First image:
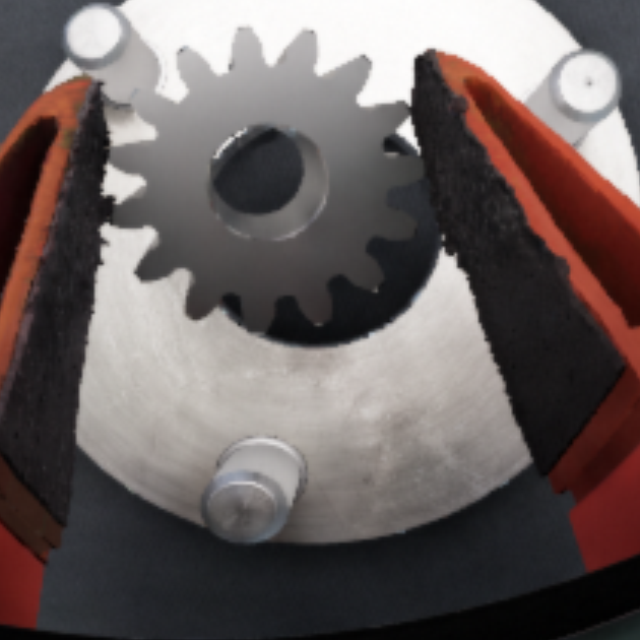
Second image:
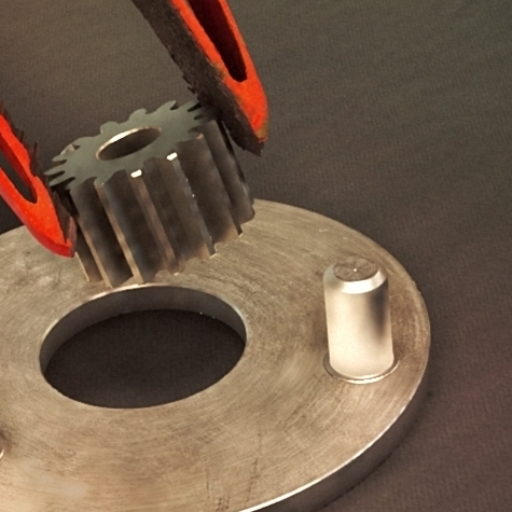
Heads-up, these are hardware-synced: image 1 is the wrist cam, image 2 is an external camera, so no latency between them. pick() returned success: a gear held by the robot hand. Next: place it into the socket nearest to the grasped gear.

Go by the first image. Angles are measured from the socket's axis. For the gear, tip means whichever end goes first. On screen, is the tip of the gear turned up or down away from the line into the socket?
up
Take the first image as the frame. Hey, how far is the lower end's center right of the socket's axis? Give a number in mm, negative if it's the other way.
-8.0
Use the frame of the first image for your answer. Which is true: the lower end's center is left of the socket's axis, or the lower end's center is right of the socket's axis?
Left
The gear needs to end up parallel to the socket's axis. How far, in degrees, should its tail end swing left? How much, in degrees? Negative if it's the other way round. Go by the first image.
+9
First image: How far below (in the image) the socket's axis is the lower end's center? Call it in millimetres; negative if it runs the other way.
-7.1
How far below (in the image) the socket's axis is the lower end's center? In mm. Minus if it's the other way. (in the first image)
-7.1
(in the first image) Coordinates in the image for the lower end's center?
[257, 170]
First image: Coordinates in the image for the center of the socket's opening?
[316, 226]
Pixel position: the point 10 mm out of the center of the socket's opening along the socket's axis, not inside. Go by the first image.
[314, 221]
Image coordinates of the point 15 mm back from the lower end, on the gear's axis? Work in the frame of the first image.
[262, 177]
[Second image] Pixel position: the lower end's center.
[169, 240]
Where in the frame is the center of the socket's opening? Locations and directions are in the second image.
[142, 343]
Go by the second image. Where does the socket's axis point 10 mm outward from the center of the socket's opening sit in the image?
[136, 309]
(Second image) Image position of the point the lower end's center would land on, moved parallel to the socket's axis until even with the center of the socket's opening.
[184, 346]
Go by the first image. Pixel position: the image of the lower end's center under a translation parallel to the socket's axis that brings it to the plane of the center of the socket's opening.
[275, 195]
